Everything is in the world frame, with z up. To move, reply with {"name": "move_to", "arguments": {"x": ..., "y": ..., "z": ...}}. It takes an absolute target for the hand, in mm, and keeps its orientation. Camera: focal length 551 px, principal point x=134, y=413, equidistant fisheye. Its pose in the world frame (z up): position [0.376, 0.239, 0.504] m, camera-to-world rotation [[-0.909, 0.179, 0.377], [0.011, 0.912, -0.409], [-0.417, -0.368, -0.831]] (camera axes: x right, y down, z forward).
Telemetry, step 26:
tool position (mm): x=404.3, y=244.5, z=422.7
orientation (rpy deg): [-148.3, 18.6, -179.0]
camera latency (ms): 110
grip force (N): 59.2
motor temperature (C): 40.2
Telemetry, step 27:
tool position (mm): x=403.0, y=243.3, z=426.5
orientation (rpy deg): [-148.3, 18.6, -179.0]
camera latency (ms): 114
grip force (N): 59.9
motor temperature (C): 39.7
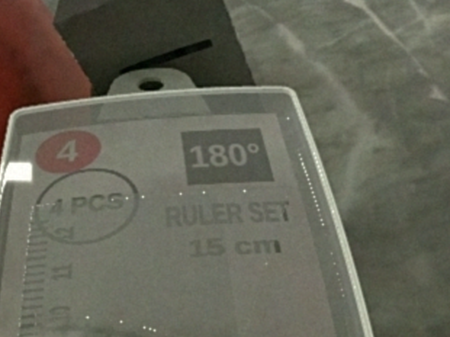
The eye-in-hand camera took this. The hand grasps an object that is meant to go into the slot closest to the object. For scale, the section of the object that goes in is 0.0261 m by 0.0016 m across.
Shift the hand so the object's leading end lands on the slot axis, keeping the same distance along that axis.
{"name": "move_to", "arguments": {"x": 398.3, "y": 243.3, "z": 427.0}}

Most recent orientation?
[-148.3, 18.6, -179.0]

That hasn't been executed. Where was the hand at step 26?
x=404.3, y=244.5, z=422.7
